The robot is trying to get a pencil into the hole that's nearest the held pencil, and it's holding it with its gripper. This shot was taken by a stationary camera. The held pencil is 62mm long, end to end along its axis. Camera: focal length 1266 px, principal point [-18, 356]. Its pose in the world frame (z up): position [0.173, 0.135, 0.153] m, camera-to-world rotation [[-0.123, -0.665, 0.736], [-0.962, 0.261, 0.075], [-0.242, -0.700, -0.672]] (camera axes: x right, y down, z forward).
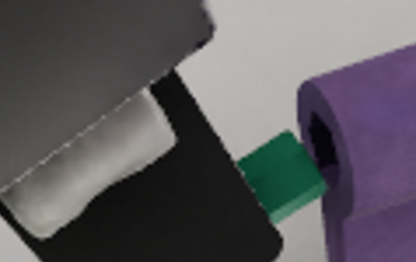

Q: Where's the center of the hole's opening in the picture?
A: [324, 150]

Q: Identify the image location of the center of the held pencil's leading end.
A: [309, 159]

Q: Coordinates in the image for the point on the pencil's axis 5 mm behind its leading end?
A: [269, 184]

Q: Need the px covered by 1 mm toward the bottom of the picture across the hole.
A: 9.2

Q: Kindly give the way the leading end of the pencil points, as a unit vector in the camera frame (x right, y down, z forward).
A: [0.82, -0.53, -0.21]

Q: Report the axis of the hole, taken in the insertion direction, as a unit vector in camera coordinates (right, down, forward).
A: [0.95, -0.32, -0.01]

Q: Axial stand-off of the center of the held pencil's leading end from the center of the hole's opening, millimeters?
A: 1.8 mm

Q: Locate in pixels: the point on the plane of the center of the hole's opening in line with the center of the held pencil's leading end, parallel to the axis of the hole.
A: [324, 154]

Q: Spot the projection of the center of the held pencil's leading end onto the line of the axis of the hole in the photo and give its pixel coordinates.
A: [308, 155]

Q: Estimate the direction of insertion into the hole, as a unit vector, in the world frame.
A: [0.08, -1.00, 0.00]

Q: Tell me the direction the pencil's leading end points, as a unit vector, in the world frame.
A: [0.10, -0.94, 0.31]

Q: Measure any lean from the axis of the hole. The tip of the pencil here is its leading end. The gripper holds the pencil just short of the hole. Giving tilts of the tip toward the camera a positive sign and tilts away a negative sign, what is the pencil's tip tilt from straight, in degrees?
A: +10.6°

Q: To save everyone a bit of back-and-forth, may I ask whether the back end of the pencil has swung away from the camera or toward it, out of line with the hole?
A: Away

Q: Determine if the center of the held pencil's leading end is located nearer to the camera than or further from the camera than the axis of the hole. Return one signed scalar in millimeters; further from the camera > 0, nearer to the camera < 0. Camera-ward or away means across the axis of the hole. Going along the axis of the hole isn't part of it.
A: +0.4

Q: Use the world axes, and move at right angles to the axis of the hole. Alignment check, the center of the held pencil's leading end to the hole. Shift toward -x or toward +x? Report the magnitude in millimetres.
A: -x, 0.1 mm
